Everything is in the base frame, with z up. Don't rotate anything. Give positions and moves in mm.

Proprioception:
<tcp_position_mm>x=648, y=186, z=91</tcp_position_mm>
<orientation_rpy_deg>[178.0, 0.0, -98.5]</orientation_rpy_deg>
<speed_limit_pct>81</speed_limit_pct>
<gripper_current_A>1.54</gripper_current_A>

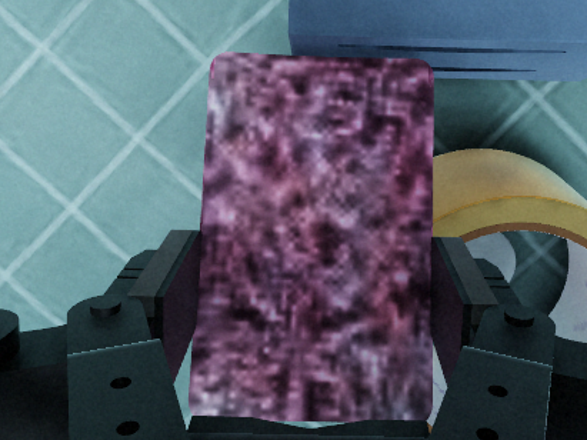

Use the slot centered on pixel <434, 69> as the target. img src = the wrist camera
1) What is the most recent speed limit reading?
81%
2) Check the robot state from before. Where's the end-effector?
x=648, y=186, z=91
